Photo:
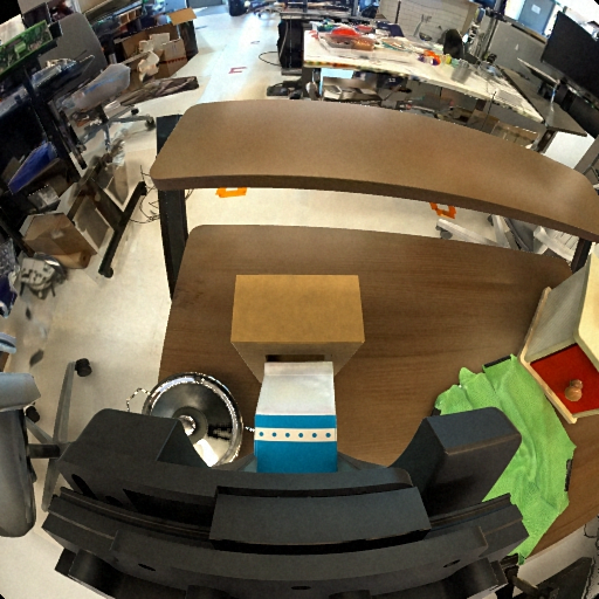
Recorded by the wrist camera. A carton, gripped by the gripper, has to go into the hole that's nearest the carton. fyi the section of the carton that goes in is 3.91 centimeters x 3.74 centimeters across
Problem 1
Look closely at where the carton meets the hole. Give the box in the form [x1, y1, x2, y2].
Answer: [150, 290, 380, 520]
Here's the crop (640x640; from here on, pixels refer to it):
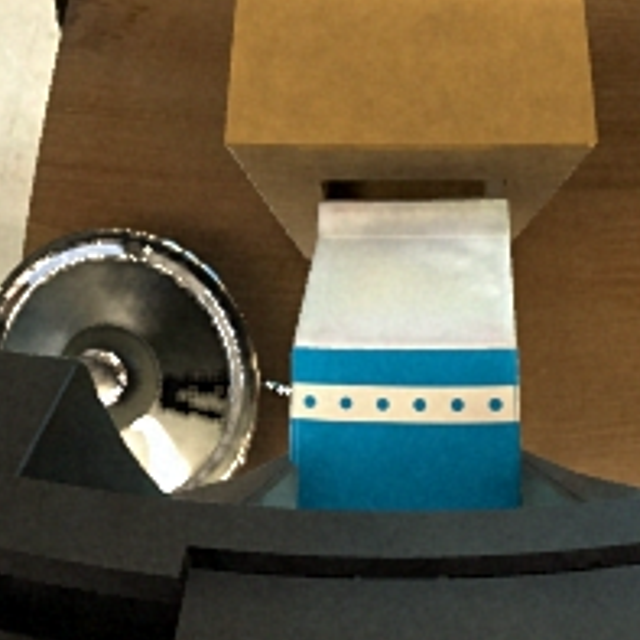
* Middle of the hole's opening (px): (410, 200)
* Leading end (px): (412, 199)
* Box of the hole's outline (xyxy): [315, 179, 508, 215]
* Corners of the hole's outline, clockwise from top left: (315, 179), (508, 179), (487, 215), (329, 215)
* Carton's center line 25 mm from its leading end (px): (412, 324)
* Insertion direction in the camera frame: [-0.01, -0.91, 0.41]
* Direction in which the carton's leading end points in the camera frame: [-0.01, -0.91, 0.41]
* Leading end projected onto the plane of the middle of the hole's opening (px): (412, 173)
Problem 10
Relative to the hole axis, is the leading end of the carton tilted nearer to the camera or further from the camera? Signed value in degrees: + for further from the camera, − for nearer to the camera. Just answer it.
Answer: 0
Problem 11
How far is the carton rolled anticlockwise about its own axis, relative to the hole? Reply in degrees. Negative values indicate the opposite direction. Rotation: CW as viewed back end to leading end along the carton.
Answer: 8
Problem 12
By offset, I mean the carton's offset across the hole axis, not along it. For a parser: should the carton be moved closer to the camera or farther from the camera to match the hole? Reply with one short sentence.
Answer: It should be moved farther from the camera.
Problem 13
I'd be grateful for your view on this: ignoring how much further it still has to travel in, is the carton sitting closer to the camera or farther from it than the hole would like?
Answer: closer
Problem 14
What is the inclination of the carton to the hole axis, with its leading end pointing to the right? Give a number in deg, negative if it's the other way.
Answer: 0
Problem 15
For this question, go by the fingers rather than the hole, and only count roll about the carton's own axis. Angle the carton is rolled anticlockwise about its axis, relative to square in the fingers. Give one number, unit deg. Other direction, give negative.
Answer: 8
